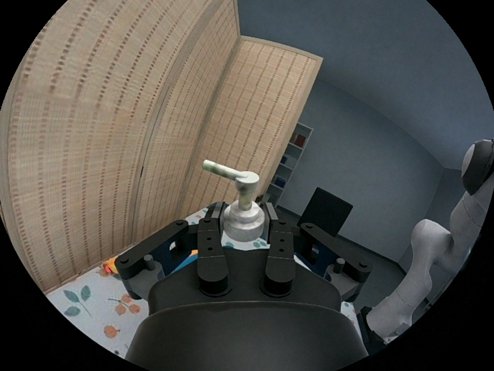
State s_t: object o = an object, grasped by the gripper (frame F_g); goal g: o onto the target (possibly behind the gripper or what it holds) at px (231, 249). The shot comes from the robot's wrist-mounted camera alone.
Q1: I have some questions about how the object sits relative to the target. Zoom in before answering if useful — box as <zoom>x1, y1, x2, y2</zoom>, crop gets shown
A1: <zoom>200, 190, 300, 290</zoom>
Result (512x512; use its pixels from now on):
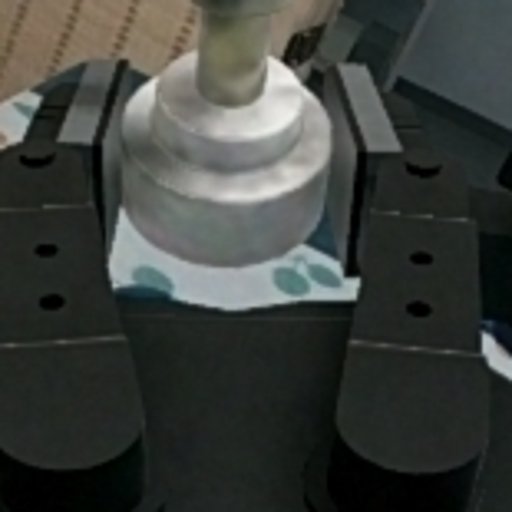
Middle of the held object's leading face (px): x=222, y=193
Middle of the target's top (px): x=162, y=304
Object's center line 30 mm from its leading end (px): x=232, y=59
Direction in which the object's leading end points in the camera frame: [-0.07, 0.85, 0.52]
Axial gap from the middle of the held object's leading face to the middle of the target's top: 29.0 mm
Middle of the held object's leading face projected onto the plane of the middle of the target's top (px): x=162, y=312

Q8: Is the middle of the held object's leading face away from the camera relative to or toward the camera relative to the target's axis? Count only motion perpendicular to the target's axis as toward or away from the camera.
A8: Toward

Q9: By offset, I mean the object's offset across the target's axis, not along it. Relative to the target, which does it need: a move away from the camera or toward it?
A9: away

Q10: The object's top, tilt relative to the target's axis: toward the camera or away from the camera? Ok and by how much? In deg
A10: Toward, 20.7°

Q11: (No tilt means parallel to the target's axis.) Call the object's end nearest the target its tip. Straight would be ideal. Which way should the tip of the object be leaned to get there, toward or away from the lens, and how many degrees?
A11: Toward the lens, 20.7°

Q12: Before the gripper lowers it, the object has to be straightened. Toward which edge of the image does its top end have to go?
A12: Right

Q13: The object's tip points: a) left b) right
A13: b
